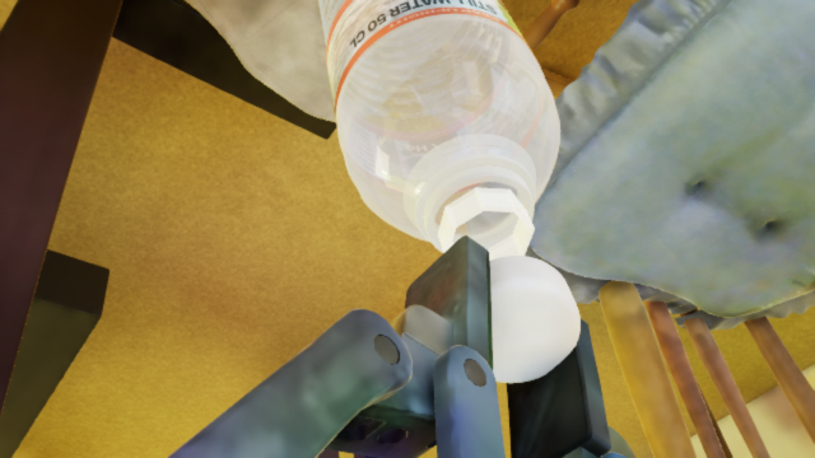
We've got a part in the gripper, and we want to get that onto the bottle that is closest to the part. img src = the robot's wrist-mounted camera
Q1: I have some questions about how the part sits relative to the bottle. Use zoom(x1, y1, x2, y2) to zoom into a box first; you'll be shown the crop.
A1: zoom(420, 170, 650, 400)
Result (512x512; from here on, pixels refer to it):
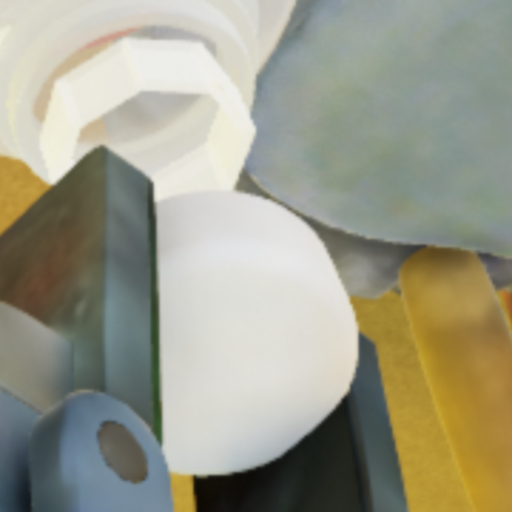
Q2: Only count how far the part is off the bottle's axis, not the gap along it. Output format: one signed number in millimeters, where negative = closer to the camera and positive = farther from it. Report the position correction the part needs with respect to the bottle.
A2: -4
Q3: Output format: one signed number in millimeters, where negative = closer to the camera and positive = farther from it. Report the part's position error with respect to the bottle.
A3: 4
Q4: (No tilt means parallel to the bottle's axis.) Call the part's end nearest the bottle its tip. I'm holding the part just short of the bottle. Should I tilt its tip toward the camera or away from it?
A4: Toward the camera.
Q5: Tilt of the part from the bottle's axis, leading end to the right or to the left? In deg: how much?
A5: 0 degrees
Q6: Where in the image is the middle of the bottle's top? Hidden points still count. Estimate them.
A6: x=153, y=157
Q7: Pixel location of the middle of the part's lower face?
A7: x=199, y=308
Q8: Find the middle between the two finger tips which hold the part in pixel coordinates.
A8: x=172, y=300
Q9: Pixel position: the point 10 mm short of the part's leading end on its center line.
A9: x=220, y=365
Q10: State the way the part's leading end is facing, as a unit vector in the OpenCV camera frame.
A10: [-0.07, -0.45, 0.89]
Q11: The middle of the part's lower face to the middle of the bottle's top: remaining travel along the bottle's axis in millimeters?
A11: 19 mm
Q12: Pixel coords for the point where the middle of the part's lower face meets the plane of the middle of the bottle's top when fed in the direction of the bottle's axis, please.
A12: x=154, y=184
